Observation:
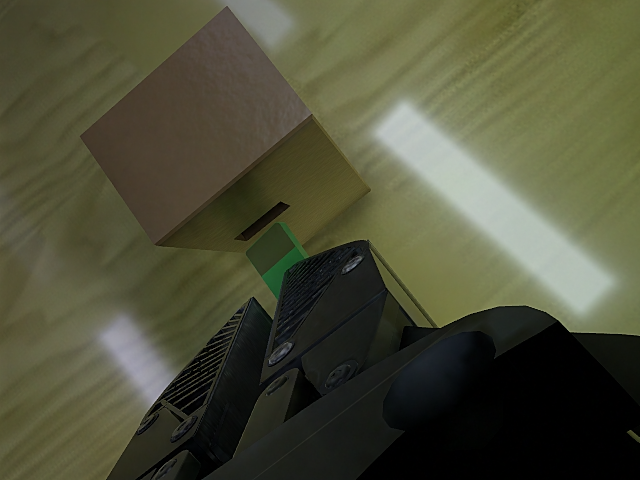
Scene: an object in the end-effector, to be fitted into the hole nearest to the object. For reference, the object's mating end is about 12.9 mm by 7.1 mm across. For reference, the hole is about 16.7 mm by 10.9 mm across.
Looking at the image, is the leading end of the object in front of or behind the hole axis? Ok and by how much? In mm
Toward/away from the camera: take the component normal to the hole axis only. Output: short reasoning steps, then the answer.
Leading end at (263, 233), hole at (262, 222)
Gap along the axis ≈ 2.8 mm
Pushed straight in, it lands at (257, 225)
Its miss has a component of 0.3 px toward the viewer
Scale that way ≈ 0.9 px/mm
Offset = 0.3 / 0.9 = 0.3 mm
So: in front, 0.3 mm
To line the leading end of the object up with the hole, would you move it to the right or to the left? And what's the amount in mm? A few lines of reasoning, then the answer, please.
Leading end at (263, 233), hole at (262, 222)
Gap along the axis ≈ 2.8 mm
Pushed straight in, it lands at (257, 225)
Its miss has a component of 6.0 px to the left
Scale that way ≈ 3.58 px/mm
Offset = 6.0 / 3.58 = 1.7 mm
So: right, 1.7 mm
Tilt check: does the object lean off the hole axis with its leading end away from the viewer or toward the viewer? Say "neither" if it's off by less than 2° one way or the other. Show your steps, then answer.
Leading end at (263, 233)
10 mm back along its center line: (284, 262)
If it were straight, that would be at (284, 261)
The difference has a component of 0.7 px away from the viewer
At about 0.62 px/mm, that's 0.7 / 0.62 = 1.1 mm
Its back end leans asin(1.1 / 10) = 6° that way, so its leading end points toward the viewer
So: toward
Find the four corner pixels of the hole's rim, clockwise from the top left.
(233, 239), (280, 201), (290, 205), (246, 241)
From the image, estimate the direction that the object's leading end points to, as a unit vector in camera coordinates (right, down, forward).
[-0.58, -0.81, 0.06]
